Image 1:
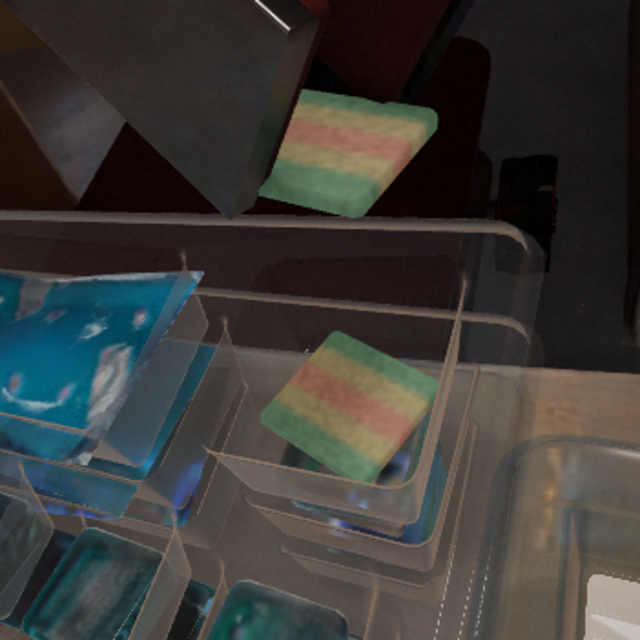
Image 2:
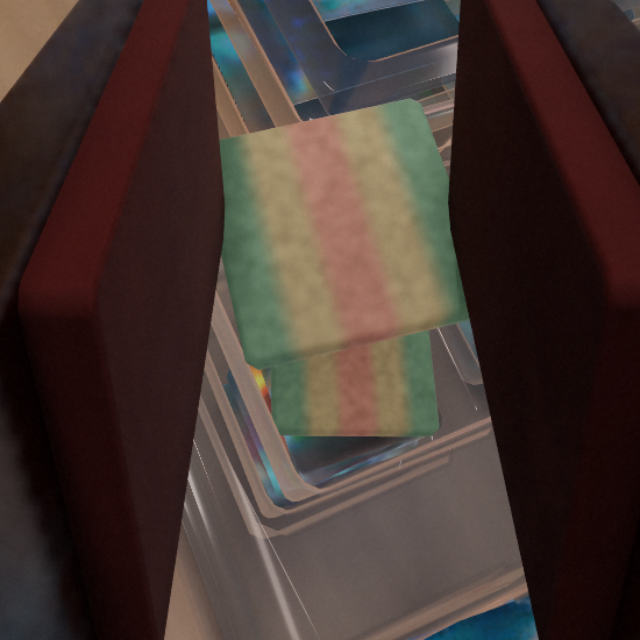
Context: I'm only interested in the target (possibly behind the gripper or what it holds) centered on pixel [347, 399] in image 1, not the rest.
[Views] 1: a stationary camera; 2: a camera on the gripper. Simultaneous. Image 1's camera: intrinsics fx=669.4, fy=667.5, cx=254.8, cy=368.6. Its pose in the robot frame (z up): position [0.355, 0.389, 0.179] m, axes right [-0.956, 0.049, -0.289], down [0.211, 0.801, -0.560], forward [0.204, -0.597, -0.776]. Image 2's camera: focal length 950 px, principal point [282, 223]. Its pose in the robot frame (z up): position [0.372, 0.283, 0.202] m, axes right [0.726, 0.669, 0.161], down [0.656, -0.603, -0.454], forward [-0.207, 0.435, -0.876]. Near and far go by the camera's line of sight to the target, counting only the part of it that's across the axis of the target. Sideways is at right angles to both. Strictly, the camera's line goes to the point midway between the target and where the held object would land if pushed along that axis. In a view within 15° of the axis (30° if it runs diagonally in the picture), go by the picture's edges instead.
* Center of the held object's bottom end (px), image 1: [319, 156]
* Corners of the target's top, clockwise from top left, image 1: [334, 326], [445, 381], [362, 485], [254, 416]
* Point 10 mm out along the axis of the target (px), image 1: [334, 362]
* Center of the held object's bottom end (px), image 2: [338, 234]
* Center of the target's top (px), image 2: [353, 347]
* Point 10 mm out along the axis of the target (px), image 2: [372, 317]
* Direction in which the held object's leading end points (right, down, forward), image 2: [0.04, 0.48, 0.88]
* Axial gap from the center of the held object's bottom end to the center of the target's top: 38.0 mm
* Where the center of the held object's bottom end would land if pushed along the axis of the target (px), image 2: [272, 371]
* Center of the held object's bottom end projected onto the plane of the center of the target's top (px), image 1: [369, 343]

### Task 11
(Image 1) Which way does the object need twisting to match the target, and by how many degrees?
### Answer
Clockwise, 11°

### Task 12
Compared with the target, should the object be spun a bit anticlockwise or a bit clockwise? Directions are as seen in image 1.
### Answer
clockwise

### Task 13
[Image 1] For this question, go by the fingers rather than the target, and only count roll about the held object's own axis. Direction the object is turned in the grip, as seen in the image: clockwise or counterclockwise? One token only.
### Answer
counterclockwise

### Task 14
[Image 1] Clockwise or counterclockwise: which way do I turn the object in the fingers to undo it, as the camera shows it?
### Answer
clockwise

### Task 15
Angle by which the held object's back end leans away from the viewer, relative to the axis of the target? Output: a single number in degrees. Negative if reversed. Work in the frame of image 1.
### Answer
6

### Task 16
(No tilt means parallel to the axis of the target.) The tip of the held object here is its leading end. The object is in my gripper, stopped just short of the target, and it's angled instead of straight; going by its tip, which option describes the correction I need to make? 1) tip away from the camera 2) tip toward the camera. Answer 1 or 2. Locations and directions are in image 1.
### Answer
1

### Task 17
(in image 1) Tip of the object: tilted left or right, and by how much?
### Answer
Left by 10°

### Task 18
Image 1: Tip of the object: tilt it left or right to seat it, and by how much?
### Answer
Right by 10°

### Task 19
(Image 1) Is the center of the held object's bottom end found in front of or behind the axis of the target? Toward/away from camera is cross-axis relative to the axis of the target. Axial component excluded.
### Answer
Behind

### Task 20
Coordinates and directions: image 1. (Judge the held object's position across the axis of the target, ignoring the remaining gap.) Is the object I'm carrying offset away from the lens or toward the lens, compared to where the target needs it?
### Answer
It's offset away from the lens.
